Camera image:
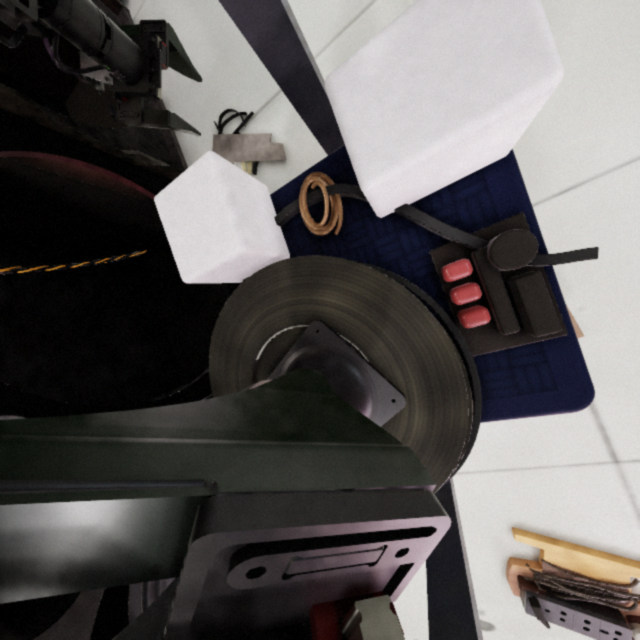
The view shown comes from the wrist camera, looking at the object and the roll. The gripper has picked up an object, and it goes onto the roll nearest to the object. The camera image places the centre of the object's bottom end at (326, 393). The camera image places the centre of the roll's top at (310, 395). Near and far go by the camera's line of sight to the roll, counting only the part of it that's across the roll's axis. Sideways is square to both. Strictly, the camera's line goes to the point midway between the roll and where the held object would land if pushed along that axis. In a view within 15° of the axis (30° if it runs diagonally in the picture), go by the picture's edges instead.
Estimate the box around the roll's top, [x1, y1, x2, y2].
[208, 256, 469, 520]
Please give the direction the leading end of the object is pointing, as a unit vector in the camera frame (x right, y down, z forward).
[0.36, -0.17, 0.92]
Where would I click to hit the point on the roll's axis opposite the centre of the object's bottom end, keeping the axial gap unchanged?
(309, 396)
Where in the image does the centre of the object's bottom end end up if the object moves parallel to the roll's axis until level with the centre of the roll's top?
(326, 392)
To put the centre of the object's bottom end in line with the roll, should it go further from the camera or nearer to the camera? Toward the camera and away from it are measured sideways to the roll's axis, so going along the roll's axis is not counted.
further
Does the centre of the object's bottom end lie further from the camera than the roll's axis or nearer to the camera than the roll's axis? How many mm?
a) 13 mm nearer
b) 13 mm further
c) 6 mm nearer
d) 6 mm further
a
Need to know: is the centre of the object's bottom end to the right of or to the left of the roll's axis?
right
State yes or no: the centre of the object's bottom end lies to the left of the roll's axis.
no
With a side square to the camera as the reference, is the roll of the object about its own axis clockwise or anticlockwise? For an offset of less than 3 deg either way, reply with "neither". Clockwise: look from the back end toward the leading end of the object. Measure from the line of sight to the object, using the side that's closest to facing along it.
clockwise
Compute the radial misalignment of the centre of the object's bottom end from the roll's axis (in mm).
16 mm
